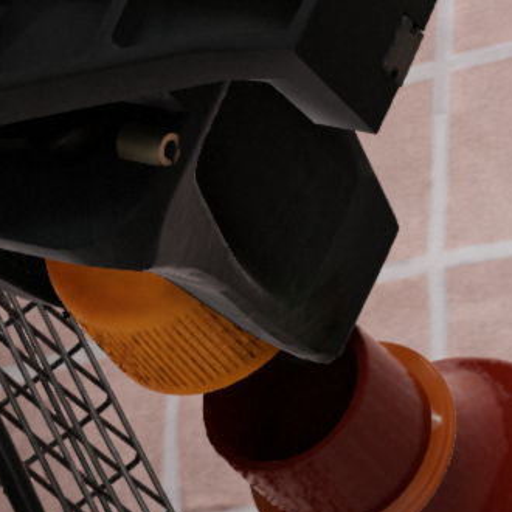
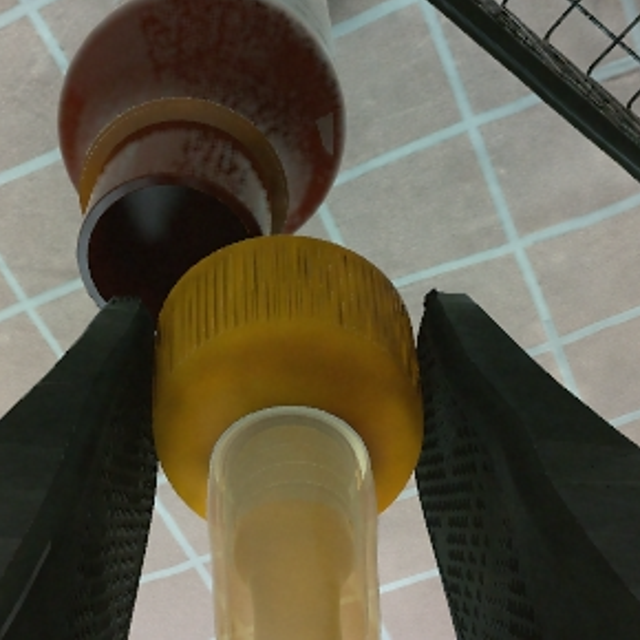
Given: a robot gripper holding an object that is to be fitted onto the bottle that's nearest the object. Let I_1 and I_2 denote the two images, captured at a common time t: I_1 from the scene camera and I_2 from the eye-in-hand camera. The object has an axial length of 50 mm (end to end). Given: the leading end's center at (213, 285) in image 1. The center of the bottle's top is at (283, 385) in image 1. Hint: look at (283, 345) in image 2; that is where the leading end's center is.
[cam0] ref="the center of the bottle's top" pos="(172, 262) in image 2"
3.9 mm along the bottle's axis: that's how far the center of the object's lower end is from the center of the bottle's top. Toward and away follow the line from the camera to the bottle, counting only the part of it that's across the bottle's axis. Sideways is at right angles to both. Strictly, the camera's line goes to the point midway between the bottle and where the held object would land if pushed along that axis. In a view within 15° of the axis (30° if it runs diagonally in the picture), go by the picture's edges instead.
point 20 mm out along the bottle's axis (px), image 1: (208, 319)
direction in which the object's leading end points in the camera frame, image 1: [0.43, 0.47, 0.77]
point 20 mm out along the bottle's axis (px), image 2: (152, 352)
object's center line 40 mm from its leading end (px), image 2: (292, 609)
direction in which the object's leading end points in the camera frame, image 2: [0.01, -0.46, 0.89]
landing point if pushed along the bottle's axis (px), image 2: (283, 328)
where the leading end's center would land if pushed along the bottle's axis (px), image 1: (227, 298)
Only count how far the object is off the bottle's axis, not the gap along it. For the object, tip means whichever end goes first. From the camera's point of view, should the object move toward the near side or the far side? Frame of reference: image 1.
Toward the near side.
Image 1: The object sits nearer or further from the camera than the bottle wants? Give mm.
Further, 16.8 mm.
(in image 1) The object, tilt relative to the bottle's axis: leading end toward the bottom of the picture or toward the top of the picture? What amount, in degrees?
down, 1 deg
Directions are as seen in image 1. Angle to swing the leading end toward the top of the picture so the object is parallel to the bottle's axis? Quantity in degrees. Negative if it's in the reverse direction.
1
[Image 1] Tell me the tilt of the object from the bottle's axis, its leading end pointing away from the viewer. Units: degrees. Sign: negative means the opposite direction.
-1
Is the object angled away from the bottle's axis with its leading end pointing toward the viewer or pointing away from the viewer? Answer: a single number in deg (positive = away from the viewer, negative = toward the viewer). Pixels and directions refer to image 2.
-1
